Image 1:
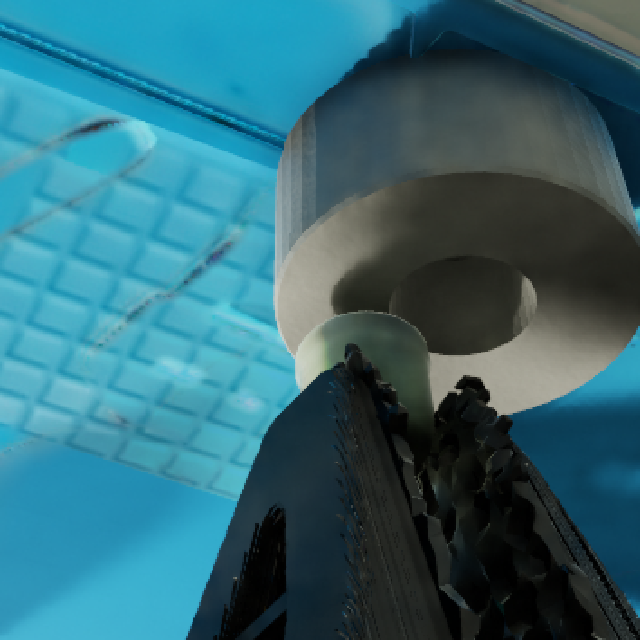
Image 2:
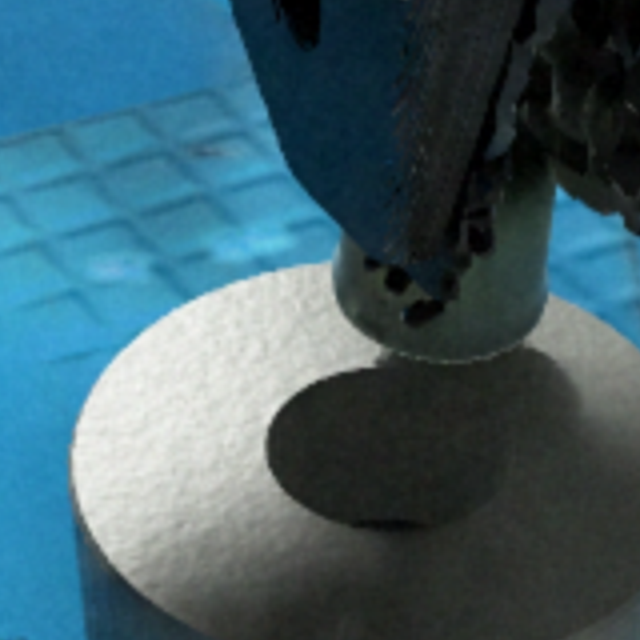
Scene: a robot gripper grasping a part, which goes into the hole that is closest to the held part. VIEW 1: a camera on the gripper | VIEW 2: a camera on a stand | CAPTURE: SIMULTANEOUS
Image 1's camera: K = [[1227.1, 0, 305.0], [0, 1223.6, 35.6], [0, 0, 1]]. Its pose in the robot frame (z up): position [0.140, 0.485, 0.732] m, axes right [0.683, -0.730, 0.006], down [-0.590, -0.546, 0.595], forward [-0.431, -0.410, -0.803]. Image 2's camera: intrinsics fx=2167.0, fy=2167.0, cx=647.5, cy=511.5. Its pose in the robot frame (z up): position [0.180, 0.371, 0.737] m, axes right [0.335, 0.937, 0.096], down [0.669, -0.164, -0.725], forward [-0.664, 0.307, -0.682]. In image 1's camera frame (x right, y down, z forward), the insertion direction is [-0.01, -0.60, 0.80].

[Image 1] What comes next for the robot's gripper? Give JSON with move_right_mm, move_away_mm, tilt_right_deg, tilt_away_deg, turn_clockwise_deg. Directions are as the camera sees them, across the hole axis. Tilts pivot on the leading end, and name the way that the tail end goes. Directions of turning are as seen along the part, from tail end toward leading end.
{"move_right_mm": 11.5, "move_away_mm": -1.9, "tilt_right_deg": -3, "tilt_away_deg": 4, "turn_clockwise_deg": 0}
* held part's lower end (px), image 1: [361, 359]
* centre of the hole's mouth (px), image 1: [462, 307]
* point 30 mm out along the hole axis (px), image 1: [497, 560]
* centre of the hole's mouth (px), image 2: [390, 445]
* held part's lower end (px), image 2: [440, 288]
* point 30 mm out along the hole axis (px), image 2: [398, 53]
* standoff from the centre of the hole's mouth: 4.6 mm
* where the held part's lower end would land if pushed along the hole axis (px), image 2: [438, 340]
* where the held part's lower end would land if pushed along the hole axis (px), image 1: [360, 327]

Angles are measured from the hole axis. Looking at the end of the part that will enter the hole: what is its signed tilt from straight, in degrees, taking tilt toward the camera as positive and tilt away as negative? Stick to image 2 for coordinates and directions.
-4°

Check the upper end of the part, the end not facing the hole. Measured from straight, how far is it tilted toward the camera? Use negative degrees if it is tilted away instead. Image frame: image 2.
4°

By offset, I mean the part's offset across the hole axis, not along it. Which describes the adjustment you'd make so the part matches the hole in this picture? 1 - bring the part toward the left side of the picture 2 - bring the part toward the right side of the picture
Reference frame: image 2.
1

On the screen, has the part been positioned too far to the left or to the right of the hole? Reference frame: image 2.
It has been positioned too far to the right.

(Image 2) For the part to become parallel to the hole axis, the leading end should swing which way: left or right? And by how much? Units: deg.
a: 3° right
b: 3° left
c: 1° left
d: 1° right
a

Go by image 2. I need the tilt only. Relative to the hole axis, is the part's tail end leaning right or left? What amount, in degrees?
right, 3°
